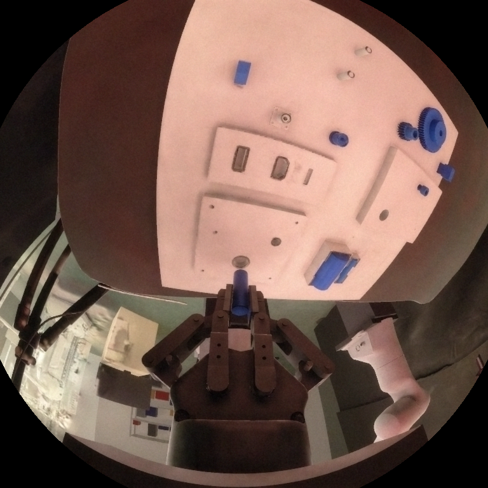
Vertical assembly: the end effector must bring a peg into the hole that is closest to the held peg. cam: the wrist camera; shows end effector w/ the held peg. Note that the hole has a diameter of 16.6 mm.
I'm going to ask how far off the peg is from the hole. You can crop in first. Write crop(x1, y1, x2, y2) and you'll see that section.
crop(180, 240, 290, 350)
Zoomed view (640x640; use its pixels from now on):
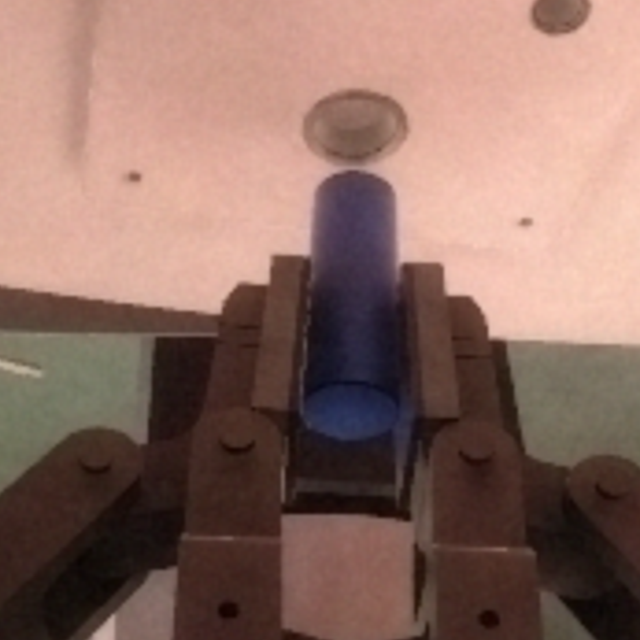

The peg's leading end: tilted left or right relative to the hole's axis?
right

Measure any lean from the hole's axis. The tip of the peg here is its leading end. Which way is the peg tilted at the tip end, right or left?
Right

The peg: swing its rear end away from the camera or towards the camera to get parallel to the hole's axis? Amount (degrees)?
away, 5 deg

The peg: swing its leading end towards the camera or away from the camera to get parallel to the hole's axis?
towards

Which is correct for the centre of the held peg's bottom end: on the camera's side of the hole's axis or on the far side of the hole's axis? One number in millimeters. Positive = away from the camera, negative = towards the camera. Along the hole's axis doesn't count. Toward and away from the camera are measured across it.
-4.4

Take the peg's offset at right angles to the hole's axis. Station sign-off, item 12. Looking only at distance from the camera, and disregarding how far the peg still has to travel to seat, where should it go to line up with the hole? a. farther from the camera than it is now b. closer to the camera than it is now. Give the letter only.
a
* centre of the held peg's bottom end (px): (355, 200)
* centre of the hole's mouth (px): (355, 128)
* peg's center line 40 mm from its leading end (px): (351, 366)
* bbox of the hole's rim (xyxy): [315, 98, 396, 157]
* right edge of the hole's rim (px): (396, 125)
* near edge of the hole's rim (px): (353, 98)
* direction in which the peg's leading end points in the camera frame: [0.00, -0.55, 0.83]
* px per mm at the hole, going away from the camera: 3.4
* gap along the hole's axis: 23.7 mm
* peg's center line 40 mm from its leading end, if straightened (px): (368, 378)
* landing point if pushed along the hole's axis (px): (348, 114)
